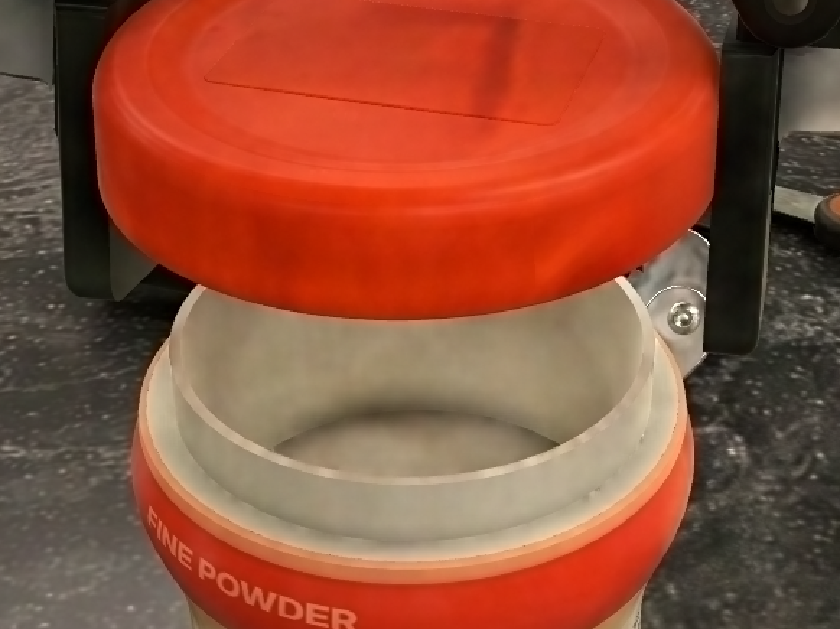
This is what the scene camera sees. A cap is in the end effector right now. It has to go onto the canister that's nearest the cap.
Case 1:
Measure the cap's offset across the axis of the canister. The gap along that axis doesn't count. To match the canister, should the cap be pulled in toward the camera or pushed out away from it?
Pushed out
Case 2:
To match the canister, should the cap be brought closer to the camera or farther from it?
Farther
